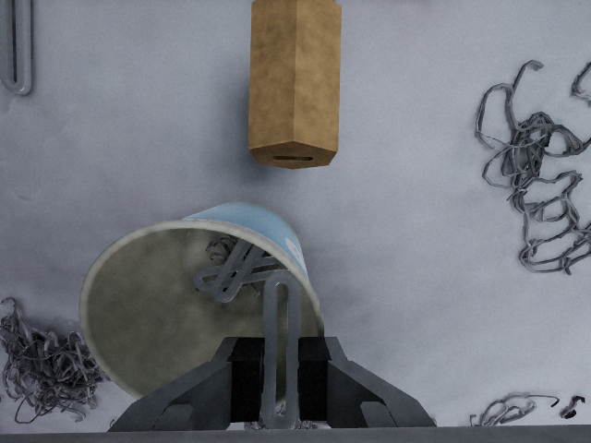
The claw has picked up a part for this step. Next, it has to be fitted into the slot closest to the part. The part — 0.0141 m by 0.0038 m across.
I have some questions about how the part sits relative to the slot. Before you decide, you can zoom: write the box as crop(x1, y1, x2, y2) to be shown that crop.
crop(120, 30, 480, 390)
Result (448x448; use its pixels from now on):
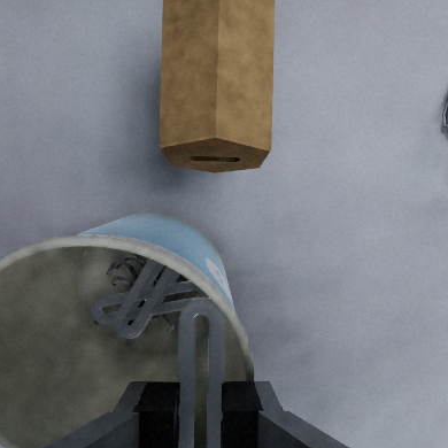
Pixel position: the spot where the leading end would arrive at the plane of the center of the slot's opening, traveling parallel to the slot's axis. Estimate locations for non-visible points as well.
[206, 159]
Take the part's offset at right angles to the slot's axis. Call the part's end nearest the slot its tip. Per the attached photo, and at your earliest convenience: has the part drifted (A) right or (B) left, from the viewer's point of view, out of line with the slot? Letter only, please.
B
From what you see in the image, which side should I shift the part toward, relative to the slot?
The right
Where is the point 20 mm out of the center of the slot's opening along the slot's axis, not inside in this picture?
[213, 225]
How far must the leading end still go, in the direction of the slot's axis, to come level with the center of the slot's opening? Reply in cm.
4.17 cm
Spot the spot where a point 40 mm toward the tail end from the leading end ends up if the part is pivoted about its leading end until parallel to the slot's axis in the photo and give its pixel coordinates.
[199, 430]
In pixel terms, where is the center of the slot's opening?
[215, 159]
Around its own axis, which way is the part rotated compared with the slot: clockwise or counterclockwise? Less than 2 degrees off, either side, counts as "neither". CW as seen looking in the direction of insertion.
counterclockwise
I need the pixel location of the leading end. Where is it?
[202, 297]
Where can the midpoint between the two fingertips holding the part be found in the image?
[200, 402]
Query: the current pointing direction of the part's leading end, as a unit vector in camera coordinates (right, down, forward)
[0.02, -1.00, 0.02]
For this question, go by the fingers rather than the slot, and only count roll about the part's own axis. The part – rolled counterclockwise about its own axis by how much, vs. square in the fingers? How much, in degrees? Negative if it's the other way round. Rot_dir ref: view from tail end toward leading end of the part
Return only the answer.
11
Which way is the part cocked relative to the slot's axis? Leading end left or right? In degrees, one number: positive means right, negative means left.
0
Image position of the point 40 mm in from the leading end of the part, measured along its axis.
[200, 431]
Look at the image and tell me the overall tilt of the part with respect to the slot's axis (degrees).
1 degree
